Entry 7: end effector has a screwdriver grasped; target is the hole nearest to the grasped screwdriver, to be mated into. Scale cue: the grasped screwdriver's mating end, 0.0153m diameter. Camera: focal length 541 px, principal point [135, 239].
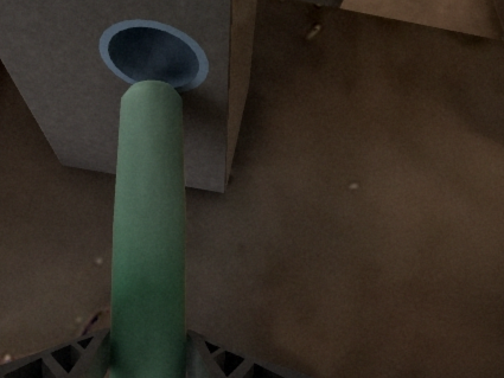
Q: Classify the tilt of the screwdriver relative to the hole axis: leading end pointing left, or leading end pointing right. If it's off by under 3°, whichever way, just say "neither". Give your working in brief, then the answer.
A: Leading end at [151, 86]
50 mm back along its center line: [147, 305]
If it were straight, that would be at [93, 294]
The difference has a component of 56.7 px right
At about 4.8 px/mm, that's 56.7 / 4.8 = 11.8 mm
Its back end leans asin(11.8 / 50) = 14° that way, so its leading end points left
So: Left

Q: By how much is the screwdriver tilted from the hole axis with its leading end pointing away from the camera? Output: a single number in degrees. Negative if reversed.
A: -5

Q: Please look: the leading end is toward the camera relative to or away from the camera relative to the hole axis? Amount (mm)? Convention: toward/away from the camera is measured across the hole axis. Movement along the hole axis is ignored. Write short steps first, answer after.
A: Leading end at [151, 86], hole at [153, 59]
Gap along the axis ≈ 0.9 mm
Pushed straight in, it lands at [152, 83]
Its miss has a component of 22.9 px away from the camera
Scale that way ≈ 2.63 px/mm
Offset = 22.9 / 2.63 = 8.7 mm
So: Away, 8.7 mm
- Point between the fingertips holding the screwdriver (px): [147, 338]
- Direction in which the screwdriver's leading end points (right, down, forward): [0.02, -0.98, 0.18]
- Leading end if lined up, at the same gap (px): [152, 63]
